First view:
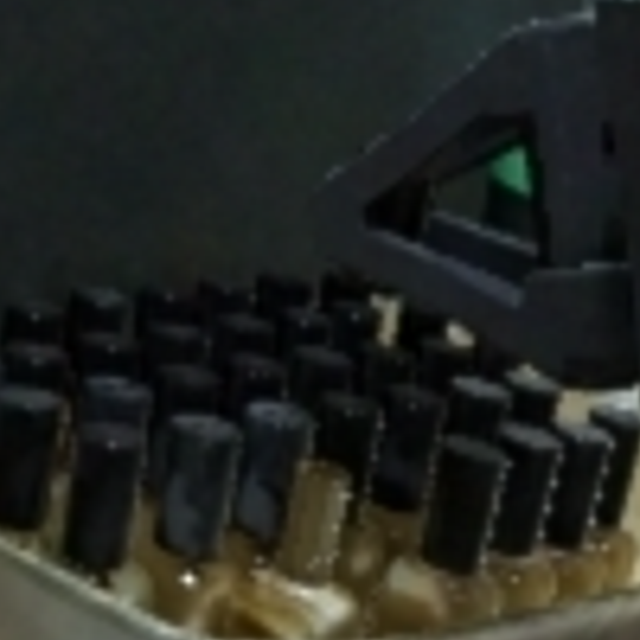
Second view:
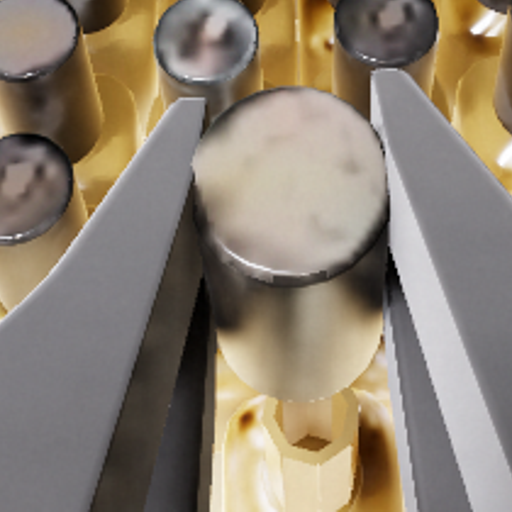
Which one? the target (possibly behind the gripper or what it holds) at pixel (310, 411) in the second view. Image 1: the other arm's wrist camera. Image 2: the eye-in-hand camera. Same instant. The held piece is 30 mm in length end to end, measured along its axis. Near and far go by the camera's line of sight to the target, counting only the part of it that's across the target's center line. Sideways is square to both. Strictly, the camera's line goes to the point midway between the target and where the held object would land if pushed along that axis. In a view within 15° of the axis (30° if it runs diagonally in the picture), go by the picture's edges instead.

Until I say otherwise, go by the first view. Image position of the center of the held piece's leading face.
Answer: (373, 288)

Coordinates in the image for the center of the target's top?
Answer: (324, 471)

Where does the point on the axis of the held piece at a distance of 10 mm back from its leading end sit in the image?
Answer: (382, 243)

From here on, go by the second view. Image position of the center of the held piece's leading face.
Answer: (298, 313)

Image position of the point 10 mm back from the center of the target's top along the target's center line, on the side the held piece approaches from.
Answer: (309, 383)

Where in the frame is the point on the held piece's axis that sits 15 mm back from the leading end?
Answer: (295, 250)

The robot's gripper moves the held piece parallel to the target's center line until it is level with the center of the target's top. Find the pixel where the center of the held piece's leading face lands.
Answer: (304, 452)

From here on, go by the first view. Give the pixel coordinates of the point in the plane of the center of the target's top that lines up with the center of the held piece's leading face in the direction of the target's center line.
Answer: (337, 479)

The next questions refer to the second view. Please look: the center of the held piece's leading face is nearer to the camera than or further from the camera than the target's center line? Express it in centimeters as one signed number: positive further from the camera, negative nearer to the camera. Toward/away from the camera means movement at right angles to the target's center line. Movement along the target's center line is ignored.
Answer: -0.4

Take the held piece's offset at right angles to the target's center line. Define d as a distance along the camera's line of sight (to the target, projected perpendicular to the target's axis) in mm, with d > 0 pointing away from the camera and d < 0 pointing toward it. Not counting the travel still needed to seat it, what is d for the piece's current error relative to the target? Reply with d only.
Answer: -4

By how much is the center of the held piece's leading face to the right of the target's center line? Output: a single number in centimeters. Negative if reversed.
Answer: -0.1
